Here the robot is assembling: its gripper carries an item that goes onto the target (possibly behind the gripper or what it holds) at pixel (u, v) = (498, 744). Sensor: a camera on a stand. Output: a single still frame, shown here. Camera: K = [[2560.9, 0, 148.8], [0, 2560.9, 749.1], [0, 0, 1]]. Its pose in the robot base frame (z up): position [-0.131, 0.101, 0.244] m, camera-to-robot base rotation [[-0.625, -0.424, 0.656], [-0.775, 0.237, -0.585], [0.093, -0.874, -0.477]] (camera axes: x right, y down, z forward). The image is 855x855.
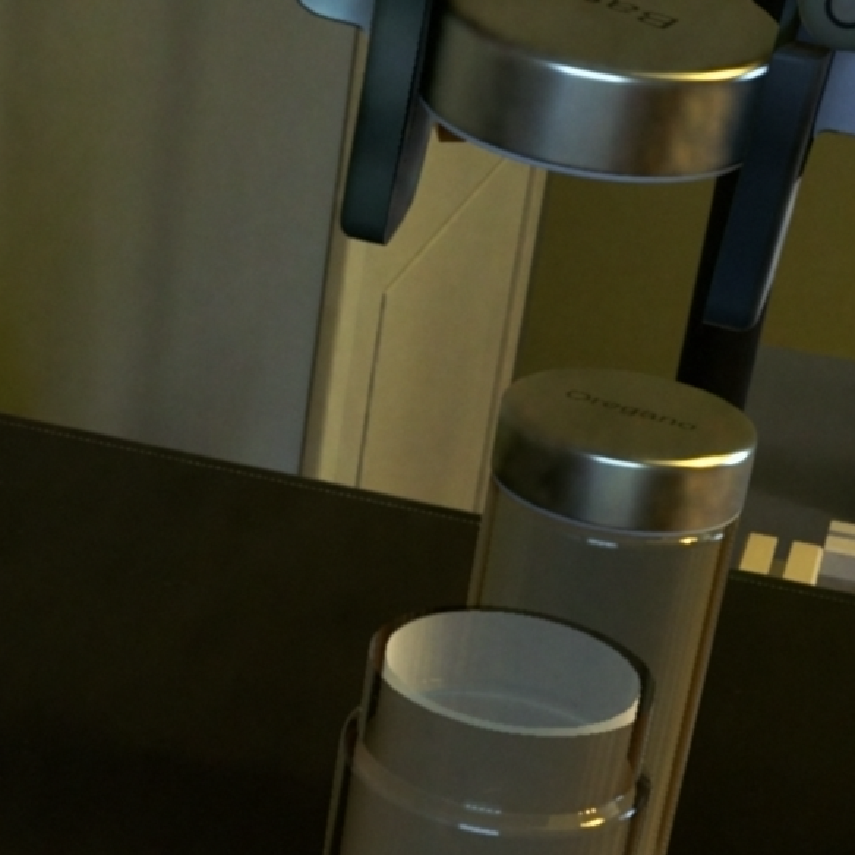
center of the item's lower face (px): [587, 112]
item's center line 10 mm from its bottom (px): [604, 36]
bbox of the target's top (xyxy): [347, 674, 650, 821]
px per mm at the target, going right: 7.2
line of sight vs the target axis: 63°
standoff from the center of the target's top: 86.2 mm
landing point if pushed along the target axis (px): [482, 710]

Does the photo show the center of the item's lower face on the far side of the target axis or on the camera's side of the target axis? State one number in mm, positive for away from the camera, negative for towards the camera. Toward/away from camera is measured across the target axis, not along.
9.6

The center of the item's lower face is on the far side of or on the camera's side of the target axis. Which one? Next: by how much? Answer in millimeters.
9.6 mm to the far side

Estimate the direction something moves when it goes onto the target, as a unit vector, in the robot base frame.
[0.00, 0.00, -1.00]

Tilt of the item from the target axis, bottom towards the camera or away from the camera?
away

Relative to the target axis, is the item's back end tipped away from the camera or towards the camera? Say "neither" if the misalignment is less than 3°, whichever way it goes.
towards

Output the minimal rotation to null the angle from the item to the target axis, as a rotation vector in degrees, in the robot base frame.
[4, 6, 0]

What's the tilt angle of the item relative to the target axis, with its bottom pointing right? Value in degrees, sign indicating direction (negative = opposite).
-2
